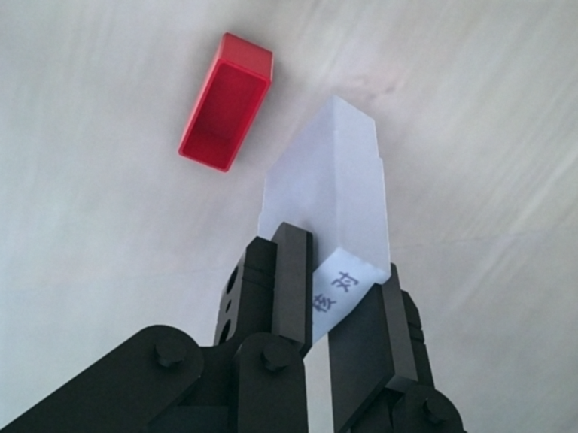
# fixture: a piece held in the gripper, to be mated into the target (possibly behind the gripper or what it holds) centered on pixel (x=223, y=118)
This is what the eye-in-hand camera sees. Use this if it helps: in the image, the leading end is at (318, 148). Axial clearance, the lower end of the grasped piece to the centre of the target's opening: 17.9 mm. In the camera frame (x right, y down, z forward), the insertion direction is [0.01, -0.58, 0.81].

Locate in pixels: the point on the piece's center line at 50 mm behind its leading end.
(318, 268)

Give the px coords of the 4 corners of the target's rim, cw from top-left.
(220, 60), (268, 81), (225, 170), (180, 153)

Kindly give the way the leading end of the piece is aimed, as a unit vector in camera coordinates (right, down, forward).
[0.03, -0.64, 0.77]

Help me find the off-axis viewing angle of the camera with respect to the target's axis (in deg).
28°

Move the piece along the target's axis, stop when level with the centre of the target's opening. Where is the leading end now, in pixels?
(316, 119)

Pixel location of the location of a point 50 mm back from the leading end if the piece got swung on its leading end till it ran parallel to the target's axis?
(323, 256)

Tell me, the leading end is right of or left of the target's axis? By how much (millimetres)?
right, 29 mm

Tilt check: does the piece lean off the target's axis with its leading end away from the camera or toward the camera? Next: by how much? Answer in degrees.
toward, 4°

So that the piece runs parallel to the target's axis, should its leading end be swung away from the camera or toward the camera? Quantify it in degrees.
away, 4°

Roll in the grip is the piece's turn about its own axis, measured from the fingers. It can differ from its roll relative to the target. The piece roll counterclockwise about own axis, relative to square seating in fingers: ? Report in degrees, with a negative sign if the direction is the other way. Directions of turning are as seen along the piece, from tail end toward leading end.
-10

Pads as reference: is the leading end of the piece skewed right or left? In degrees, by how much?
left, 1°

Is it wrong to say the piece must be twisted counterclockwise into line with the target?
No

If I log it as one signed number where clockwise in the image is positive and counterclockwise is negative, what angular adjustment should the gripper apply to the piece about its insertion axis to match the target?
-10°

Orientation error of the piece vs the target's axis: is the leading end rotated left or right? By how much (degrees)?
right, 1°

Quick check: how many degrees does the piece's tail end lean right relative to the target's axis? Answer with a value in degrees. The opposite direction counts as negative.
-1
